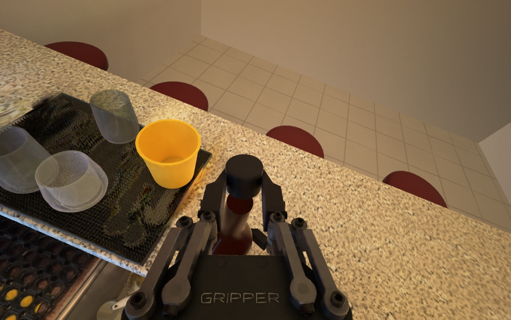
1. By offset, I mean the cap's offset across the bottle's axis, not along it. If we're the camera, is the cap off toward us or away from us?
toward us

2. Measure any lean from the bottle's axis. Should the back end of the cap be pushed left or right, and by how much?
Right, 12°

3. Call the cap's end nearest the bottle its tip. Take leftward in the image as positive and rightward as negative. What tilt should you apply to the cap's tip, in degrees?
12°

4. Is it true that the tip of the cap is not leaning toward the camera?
No

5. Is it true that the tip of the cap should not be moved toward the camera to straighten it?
Yes

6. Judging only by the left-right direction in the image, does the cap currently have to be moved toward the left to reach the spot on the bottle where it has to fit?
No

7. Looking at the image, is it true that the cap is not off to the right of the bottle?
Yes
